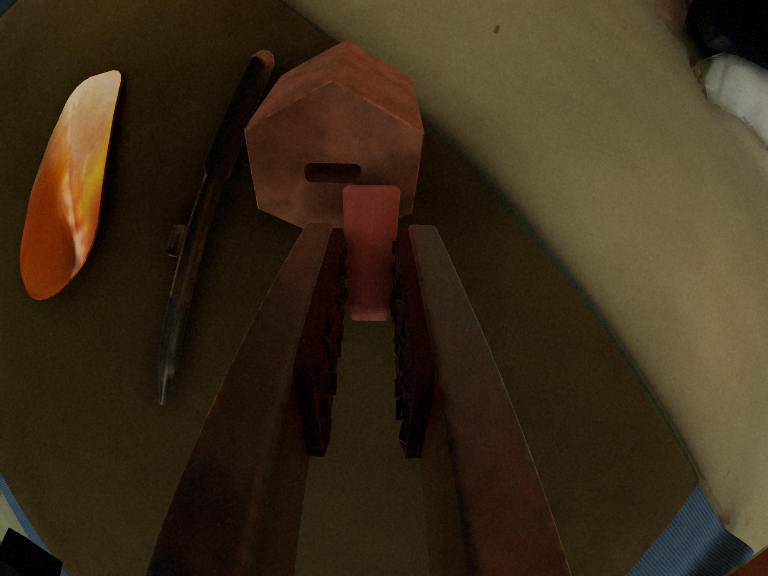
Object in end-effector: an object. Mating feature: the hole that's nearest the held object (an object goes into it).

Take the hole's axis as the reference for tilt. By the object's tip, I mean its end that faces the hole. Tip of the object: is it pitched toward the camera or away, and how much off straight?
Toward, 8°

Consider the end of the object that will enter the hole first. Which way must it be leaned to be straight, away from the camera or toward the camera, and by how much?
Away from the camera, 8°

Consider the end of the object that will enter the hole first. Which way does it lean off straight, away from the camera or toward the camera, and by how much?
Toward the camera, 8°

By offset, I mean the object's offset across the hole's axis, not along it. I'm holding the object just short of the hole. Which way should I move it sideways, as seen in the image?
Left.

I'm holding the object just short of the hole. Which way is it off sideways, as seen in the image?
Right.

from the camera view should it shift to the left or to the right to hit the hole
to the left

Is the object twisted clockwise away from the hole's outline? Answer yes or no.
No

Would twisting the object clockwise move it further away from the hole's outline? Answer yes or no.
No

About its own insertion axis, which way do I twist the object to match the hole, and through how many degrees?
Clockwise, through 2 degrees.
